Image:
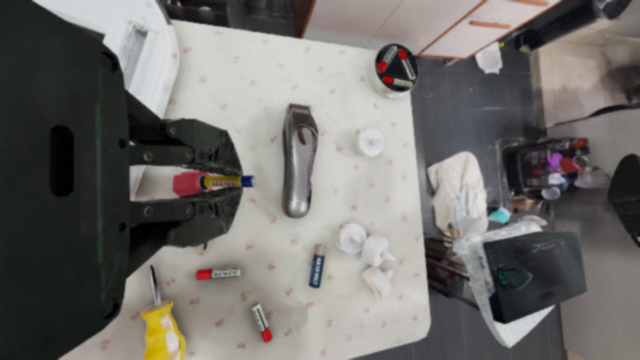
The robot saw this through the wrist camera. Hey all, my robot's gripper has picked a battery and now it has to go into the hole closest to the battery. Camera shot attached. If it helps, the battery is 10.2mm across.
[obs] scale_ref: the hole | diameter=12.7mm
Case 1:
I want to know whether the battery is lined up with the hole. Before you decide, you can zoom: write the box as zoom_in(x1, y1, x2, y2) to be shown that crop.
zoom_in(150, 130, 250, 230)
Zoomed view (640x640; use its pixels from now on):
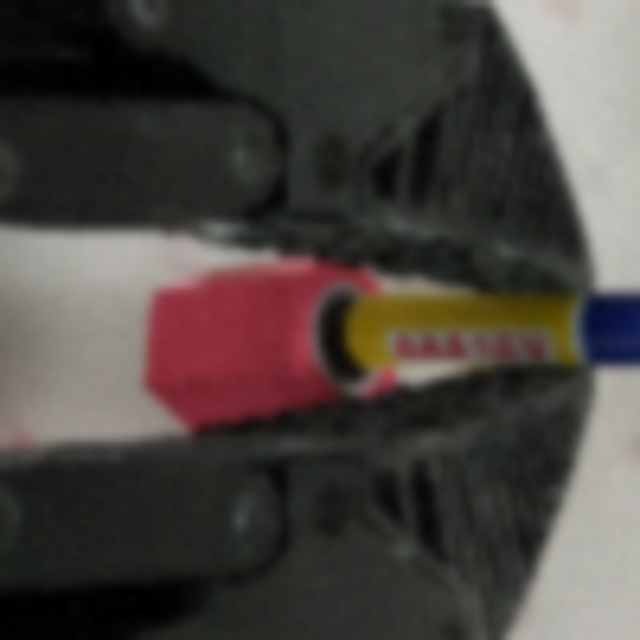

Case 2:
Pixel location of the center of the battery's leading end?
(366, 330)

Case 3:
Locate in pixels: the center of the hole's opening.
(348, 337)

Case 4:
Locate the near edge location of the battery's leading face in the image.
(341, 334)

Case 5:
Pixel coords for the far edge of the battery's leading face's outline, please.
(390, 327)

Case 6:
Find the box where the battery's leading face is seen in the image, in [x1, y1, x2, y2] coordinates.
[341, 293, 390, 368]

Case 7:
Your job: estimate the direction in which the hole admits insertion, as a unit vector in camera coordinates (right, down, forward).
[-0.98, 0.12, 0.16]

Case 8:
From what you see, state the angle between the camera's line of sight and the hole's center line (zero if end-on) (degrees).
55

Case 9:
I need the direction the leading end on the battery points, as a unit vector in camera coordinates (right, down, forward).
[-0.98, 0.01, 0.18]

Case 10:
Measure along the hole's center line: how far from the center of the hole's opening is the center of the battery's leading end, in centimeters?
0.4 cm

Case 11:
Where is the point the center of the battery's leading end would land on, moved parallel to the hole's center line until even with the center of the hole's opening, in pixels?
(340, 334)

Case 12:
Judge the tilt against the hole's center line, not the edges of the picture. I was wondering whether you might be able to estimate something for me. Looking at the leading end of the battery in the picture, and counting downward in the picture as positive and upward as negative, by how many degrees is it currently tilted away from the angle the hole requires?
-6°

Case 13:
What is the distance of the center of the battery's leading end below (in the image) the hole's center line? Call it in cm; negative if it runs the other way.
-0.1

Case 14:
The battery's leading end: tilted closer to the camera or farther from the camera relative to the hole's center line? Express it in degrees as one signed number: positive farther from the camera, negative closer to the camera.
2

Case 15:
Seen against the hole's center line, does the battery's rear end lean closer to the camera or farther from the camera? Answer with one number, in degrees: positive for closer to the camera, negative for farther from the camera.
2
